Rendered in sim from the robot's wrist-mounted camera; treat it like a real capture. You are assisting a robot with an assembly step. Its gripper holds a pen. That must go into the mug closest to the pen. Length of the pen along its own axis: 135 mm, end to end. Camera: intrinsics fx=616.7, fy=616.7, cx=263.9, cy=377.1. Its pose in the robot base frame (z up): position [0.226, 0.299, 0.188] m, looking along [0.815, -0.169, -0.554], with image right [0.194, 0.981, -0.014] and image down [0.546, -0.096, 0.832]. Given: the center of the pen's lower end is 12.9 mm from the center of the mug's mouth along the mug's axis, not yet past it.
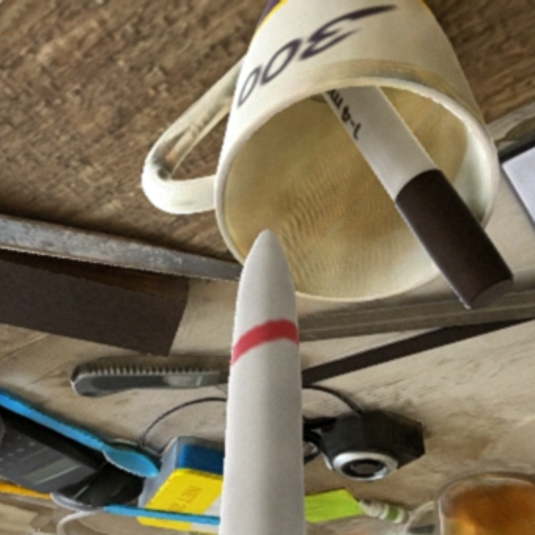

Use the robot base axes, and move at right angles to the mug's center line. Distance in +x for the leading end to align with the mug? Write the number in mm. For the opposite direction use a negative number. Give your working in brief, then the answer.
Move right ≈ 25.4 mm, along [0.10, 0.99, 0.00]
Move away from the camera ≈ 5.1 mm, along [0.99, -0.10, 0.00]
x: 25.4 × 0.1 + 5.1 × 0.99 = 7.6 mm
Answer: +7.6
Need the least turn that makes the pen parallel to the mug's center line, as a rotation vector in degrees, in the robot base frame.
[1, 5, 0]
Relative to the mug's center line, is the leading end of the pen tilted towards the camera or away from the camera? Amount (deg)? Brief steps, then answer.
If it were straight, the pen would be seen about 43° from end-on
It's seen about 38° from end-on
Its tail end leans 43 - 38 = 5° towards the camera, so its leading end points away from the camera
Answer: Away, 5°
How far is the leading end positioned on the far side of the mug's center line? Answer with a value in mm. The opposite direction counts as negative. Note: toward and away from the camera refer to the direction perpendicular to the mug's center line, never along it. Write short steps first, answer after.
Leading end at (267, 231), mug at (352, 208)
Gap along the axis ≈ 12.9 mm
Pushed straight in, it lands at (268, 201)
Its miss has a component of 13.1 px towards the camera
Scale that way ≈ 2.58 px/mm
Offset = 13.1 / 2.58 = 5.1 mm
Answer: -5.1
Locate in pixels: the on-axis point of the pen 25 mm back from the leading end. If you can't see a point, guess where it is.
(266, 290)
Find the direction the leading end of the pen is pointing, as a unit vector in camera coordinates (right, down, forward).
[0.01, -0.78, 0.62]
